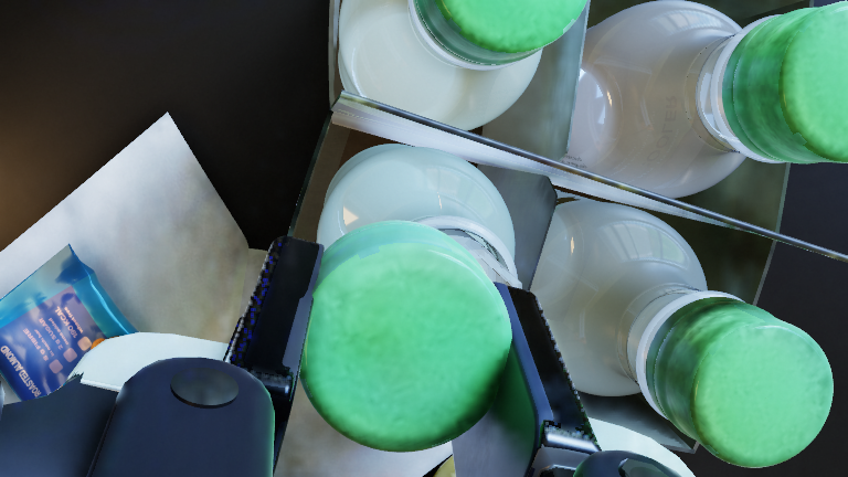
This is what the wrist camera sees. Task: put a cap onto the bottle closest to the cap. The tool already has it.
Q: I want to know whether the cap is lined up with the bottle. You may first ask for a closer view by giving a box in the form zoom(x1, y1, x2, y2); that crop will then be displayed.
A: zoom(130, 37, 570, 477)
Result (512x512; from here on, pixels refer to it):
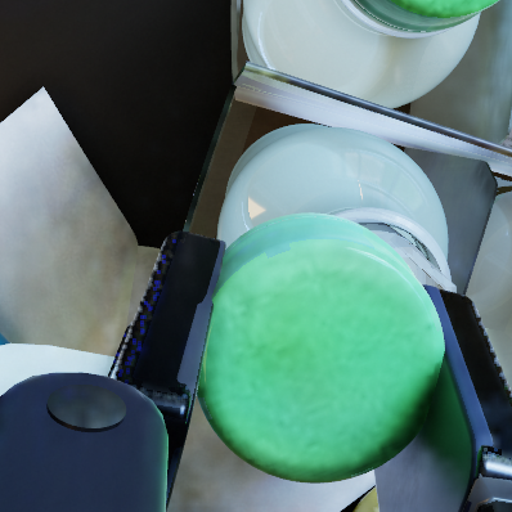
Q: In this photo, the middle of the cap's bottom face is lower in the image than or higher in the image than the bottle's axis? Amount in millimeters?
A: 3 mm higher
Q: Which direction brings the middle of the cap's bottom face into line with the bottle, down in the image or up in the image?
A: down
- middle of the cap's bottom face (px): [308, 322]
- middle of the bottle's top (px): [385, 320]
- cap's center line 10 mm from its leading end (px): [315, 345]
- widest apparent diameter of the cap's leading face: 223 px
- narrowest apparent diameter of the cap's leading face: 215 px
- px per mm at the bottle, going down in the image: 7.3
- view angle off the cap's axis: 14°
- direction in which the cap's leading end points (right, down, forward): [-0.11, -0.14, 0.98]
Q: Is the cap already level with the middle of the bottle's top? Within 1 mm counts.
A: no
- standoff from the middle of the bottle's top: 14 mm
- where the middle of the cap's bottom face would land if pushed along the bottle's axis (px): [300, 298]
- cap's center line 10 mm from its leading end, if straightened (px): [315, 345]
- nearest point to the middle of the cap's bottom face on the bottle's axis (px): [404, 347]
